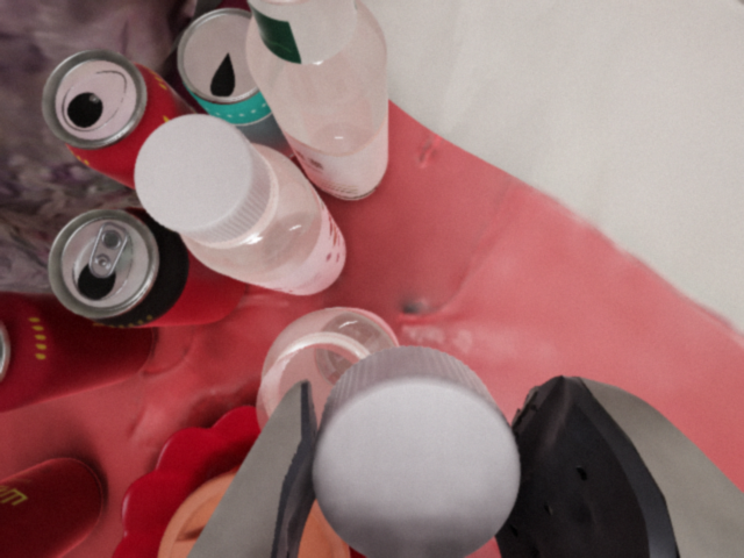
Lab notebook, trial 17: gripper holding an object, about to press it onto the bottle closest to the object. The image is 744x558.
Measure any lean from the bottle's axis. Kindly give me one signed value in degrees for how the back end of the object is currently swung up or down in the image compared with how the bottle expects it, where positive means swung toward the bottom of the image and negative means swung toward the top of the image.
+13°

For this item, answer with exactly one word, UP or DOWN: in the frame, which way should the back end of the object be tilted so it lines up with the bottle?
UP

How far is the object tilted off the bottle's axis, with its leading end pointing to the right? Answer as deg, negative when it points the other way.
-1

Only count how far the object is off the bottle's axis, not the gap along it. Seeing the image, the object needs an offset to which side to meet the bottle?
The left

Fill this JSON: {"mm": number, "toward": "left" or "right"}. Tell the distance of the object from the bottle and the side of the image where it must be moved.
{"mm": 28.5, "toward": "left"}

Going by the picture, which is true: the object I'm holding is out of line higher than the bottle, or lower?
higher

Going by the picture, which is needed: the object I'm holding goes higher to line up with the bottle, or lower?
lower

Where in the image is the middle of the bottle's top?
(322, 394)

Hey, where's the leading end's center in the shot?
(408, 429)

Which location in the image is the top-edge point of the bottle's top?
(322, 335)

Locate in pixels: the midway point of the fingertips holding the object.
(409, 381)

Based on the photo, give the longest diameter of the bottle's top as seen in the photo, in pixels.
120 px

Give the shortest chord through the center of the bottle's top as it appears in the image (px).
115 px

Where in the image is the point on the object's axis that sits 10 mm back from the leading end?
(412, 454)

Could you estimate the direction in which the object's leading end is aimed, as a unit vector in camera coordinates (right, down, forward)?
[0.01, -0.13, 0.99]

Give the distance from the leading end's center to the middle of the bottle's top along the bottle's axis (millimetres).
41.6 mm

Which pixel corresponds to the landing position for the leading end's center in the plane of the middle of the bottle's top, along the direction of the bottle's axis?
(401, 392)

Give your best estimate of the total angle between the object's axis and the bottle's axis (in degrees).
13°
